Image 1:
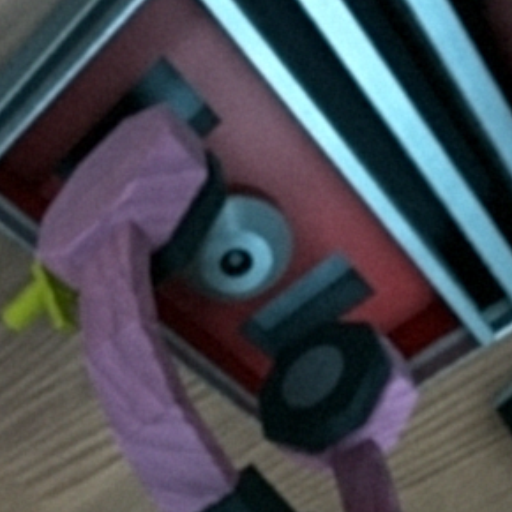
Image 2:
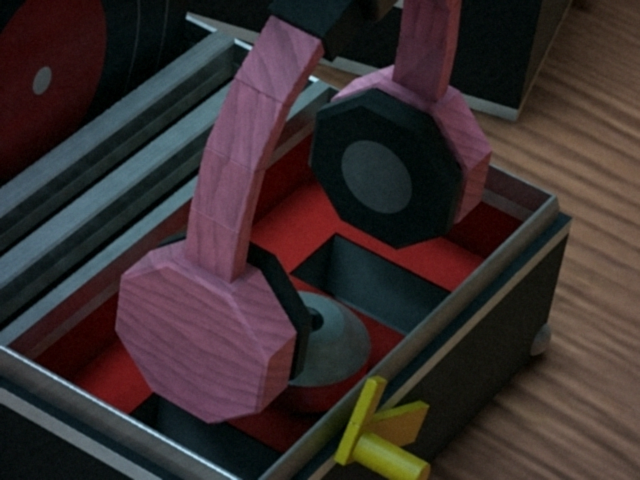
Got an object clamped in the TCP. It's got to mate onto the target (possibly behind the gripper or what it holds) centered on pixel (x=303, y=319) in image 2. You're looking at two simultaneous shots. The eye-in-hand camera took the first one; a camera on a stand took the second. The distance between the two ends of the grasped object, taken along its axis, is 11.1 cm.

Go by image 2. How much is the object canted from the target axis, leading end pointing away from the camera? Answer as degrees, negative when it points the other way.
+2

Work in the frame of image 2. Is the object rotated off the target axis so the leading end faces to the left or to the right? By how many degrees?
0°

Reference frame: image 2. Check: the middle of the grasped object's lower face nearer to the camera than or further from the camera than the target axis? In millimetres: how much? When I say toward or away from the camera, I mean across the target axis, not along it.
2.1 mm nearer
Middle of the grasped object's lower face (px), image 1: (236, 271)
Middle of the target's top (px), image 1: (236, 263)
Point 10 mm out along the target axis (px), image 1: (240, 281)
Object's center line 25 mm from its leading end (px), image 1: (245, 320)
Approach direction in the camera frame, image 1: [-0.11, -0.67, 0.73]
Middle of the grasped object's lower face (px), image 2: (299, 298)
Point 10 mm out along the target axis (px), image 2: (308, 290)
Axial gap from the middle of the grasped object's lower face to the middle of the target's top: 8.5 mm
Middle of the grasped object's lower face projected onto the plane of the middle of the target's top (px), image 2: (295, 323)
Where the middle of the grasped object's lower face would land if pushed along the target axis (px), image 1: (232, 256)
